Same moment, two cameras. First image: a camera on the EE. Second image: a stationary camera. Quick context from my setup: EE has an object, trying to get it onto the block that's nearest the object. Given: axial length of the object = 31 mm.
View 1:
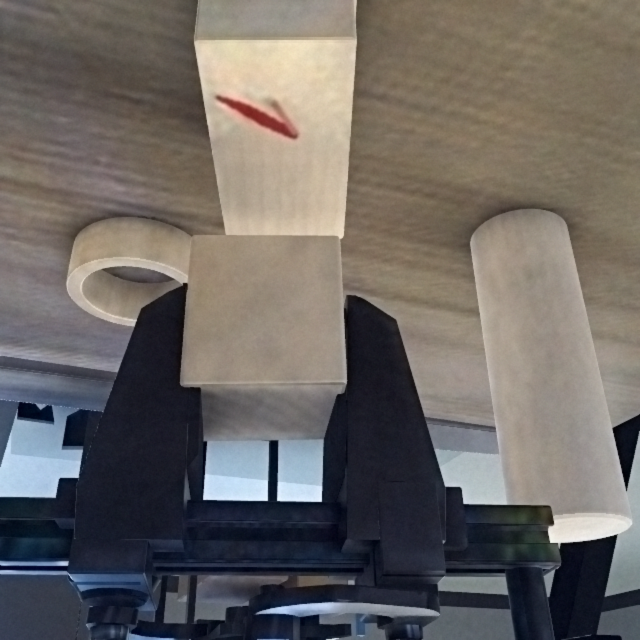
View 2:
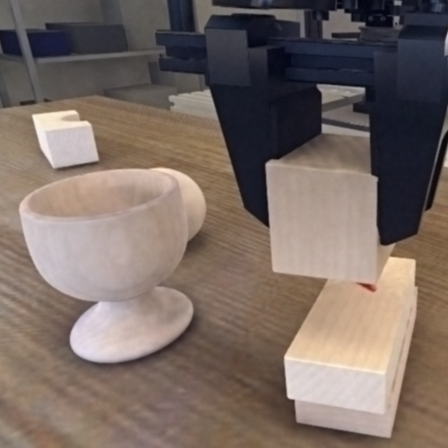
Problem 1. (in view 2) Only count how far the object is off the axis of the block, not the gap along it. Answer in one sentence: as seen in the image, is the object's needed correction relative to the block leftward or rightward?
Its needed correction is rightward.
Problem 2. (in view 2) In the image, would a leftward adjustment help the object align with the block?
No
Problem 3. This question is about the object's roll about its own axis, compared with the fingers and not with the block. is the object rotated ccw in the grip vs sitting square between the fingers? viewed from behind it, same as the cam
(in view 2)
yes
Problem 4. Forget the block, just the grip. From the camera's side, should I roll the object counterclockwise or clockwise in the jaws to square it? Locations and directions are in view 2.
clockwise
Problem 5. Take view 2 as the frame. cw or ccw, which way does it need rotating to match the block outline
ccw
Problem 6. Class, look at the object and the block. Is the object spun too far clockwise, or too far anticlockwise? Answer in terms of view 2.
clockwise
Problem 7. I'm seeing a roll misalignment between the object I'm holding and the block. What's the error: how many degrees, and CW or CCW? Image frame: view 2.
2.6° CW
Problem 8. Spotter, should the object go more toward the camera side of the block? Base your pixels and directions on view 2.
No
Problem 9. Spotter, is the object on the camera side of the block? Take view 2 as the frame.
Yes
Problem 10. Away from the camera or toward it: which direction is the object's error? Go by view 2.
Toward the camera.
